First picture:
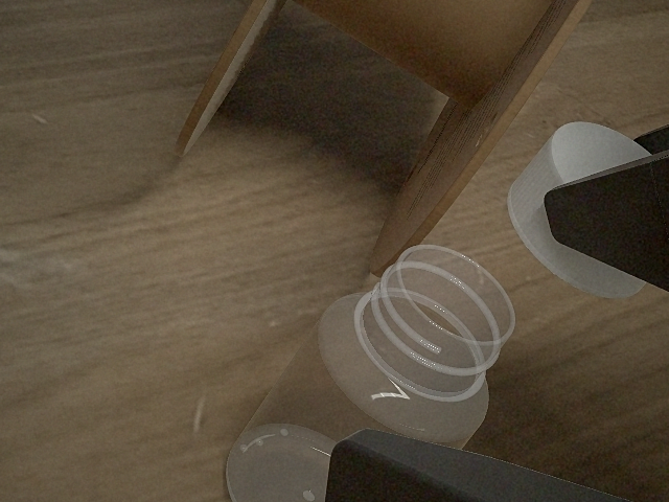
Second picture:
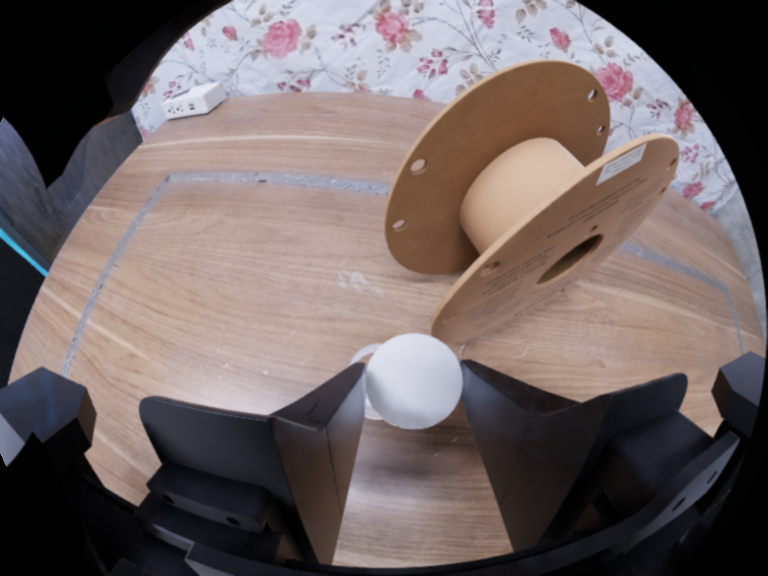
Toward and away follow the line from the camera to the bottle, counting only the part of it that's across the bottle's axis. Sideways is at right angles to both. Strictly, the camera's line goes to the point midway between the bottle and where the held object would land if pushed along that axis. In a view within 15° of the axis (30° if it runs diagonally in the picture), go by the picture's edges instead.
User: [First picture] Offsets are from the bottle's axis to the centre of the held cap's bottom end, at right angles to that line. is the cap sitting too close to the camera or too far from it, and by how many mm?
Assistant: too far from the camera, 10.4 mm

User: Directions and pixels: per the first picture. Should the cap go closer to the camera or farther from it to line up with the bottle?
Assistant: Closer

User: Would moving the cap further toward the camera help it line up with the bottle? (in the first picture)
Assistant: Yes

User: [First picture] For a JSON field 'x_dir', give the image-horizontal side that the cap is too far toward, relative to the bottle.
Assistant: right

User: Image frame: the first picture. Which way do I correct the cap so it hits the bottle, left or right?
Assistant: left

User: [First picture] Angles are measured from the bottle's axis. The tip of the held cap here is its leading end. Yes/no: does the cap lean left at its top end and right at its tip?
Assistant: no

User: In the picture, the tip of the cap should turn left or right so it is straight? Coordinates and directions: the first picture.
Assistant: right

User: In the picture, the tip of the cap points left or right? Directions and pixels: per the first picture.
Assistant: left
